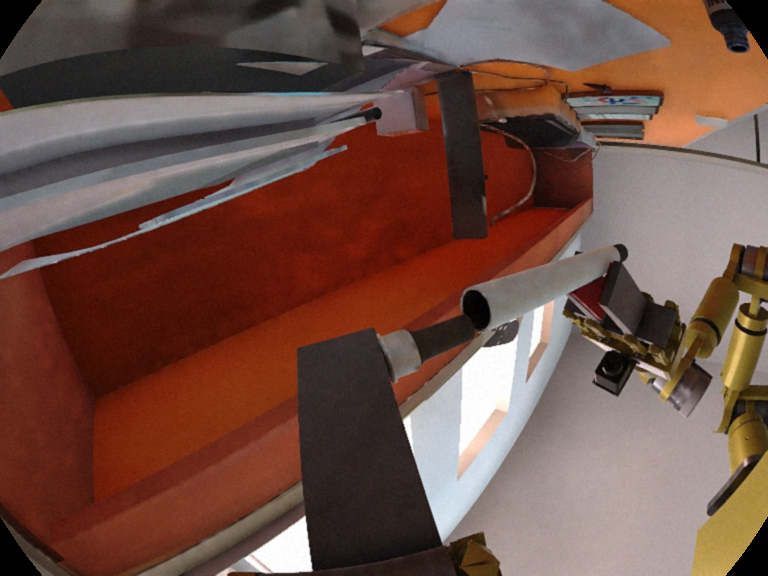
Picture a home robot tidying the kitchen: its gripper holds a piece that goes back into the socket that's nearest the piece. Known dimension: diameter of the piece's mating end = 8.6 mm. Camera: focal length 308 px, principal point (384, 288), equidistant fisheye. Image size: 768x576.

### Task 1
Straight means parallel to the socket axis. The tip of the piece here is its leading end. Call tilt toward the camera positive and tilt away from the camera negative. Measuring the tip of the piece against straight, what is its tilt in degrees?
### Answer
+13°

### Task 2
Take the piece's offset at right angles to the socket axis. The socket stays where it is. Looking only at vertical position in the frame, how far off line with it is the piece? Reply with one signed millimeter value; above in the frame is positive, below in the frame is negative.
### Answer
-3.9 mm
